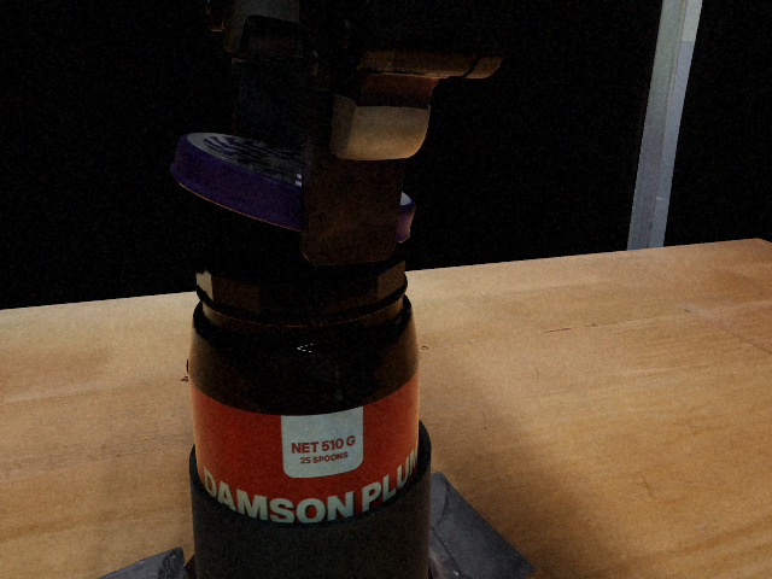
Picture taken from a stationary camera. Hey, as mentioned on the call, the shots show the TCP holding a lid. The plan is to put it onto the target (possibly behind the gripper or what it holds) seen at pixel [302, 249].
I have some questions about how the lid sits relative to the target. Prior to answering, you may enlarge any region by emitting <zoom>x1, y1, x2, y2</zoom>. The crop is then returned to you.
<zoom>130, 30, 540, 440</zoom>
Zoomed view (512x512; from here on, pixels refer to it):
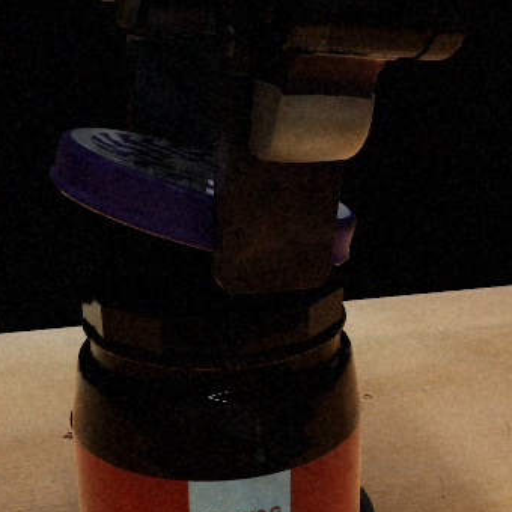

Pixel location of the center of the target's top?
(215, 274)

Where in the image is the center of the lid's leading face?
(204, 213)

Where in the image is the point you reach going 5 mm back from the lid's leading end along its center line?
(210, 192)

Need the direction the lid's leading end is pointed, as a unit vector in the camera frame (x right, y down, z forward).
[-0.29, 0.91, 0.28]

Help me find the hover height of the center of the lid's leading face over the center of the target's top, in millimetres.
14.8

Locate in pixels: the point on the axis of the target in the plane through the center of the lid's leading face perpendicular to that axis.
(213, 211)

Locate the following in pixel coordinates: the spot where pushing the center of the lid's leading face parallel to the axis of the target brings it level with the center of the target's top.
(207, 276)

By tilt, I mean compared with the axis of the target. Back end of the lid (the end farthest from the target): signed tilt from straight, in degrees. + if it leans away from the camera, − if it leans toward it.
2°

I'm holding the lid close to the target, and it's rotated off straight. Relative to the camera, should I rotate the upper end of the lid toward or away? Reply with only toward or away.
toward

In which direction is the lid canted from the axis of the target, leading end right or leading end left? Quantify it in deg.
16° left

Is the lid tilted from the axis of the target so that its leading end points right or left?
Left

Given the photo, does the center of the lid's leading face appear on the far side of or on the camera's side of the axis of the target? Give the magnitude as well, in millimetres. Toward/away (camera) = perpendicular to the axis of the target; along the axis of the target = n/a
1.7 mm to the camera's side

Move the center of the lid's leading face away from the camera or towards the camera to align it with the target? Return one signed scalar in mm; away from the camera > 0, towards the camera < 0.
1.7
